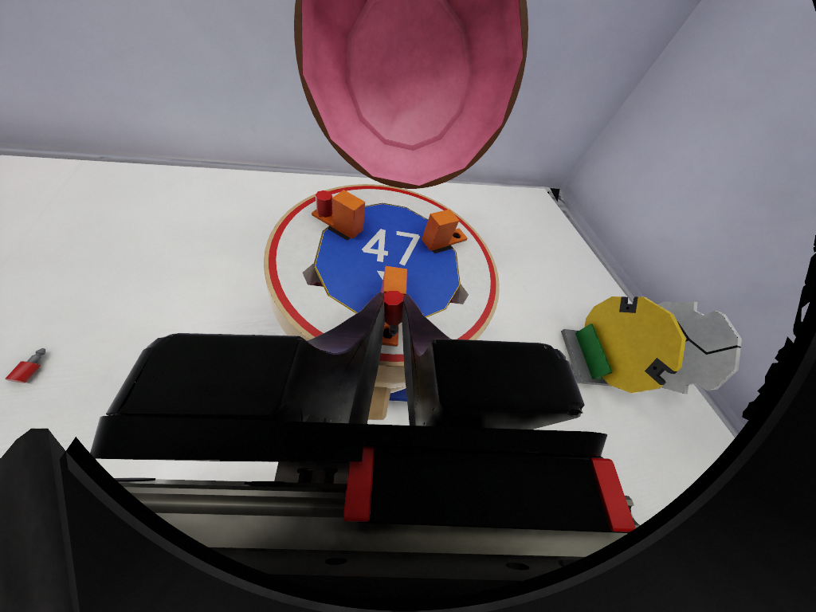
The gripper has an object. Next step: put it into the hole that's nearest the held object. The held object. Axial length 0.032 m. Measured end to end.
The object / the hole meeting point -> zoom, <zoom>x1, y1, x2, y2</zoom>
<zoom>340, 270, 440, 370</zoom>
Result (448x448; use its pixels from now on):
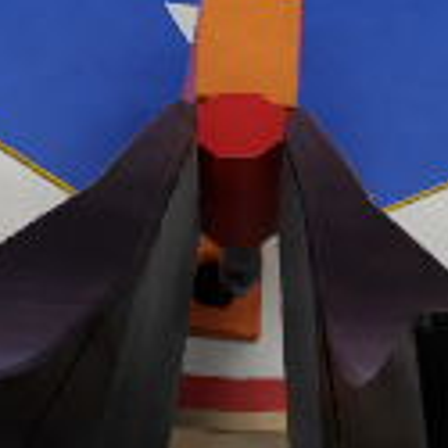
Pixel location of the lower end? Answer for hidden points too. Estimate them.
(240,289)
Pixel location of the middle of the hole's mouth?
(214,280)
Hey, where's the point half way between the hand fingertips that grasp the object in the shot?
(239,95)
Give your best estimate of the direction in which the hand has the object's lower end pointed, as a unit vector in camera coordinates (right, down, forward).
[-0.03, 0.73, 0.68]
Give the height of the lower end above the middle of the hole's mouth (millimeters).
3.3 mm
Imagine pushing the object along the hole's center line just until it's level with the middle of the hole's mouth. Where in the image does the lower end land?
(237,300)
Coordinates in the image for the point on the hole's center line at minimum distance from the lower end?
(217,270)
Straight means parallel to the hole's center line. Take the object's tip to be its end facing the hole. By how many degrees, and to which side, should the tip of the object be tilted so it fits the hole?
13° to the left
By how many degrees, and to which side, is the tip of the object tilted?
13° to the right
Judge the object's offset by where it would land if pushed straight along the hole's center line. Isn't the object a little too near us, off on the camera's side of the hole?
Yes
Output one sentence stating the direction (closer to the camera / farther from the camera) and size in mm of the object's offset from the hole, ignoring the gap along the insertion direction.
The object is 1.8 mm closer to the camera.
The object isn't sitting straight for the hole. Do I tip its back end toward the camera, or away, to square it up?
Toward
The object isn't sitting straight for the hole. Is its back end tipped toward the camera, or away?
Away
